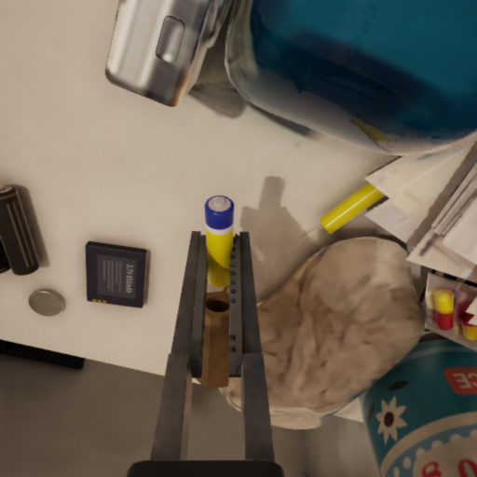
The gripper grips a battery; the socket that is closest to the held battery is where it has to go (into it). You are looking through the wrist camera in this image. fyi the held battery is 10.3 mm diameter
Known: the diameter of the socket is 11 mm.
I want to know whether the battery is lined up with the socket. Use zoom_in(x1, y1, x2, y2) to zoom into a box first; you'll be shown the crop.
zoom_in(140, 180, 300, 340)
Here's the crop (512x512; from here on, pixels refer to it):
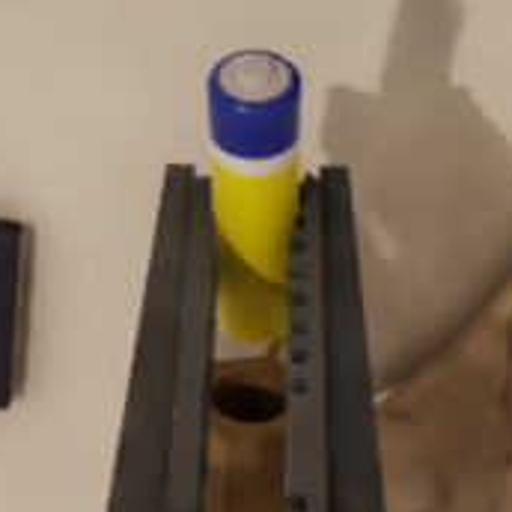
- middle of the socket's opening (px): (250, 396)
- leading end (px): (256, 317)
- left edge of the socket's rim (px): (209, 394)
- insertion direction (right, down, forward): [-0.07, 0.87, 0.50]
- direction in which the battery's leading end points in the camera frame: [-0.03, 0.68, 0.73]
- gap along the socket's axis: 0.012 m
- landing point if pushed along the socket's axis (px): (252, 386)
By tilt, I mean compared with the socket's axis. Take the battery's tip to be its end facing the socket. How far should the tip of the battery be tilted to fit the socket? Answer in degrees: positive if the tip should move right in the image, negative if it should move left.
-2°
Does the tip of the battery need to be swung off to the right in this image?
No.
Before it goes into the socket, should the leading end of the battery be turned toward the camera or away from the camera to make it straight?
toward
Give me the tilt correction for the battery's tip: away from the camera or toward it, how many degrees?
Toward the camera, 17°
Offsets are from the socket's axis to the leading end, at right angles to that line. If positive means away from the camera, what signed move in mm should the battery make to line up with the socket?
-2 mm
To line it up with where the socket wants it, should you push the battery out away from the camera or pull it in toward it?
Pull in
